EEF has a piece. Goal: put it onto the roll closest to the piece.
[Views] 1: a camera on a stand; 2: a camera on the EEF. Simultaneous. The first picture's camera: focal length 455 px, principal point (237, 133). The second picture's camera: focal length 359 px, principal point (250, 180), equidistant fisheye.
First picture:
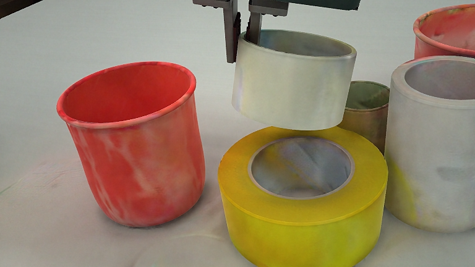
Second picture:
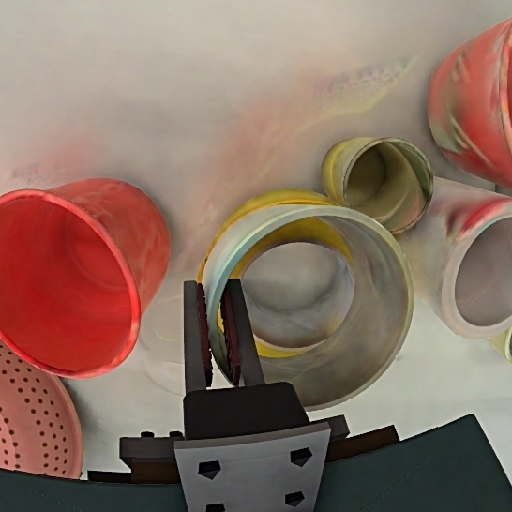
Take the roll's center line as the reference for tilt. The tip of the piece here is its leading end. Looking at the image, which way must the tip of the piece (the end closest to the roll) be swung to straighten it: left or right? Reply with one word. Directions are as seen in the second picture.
right
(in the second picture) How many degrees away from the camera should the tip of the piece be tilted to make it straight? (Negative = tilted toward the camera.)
-8°
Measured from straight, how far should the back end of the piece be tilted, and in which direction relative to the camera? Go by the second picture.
8°, away from the camera
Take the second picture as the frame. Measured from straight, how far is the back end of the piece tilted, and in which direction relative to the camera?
8°, toward the camera
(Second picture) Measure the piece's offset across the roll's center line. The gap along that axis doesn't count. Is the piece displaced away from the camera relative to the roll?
No
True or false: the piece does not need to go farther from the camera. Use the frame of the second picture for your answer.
False
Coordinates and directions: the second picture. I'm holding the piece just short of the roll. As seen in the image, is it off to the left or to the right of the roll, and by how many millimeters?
To the left, 5.1 mm
